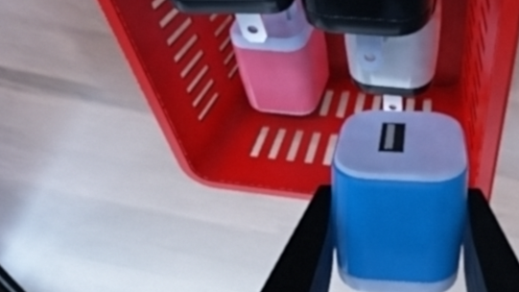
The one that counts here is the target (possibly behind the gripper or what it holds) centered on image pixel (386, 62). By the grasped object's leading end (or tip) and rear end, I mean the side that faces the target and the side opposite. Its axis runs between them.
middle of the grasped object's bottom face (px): (402, 162)
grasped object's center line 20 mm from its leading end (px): (399, 210)
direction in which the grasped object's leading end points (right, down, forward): [0.08, -0.47, 0.88]
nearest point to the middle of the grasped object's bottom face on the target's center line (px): (363, 149)
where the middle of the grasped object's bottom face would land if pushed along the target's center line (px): (419, 73)
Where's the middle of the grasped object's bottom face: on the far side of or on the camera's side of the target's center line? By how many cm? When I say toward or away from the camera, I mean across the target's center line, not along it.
0.18 cm to the far side
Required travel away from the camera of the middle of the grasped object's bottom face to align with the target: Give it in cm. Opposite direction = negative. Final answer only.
-0.18
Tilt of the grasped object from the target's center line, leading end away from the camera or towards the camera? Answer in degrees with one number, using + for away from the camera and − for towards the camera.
18.3
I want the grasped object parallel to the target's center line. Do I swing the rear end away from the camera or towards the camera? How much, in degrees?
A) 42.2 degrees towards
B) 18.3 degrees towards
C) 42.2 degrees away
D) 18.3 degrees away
D
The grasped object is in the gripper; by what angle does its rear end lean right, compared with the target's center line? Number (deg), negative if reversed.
3.0
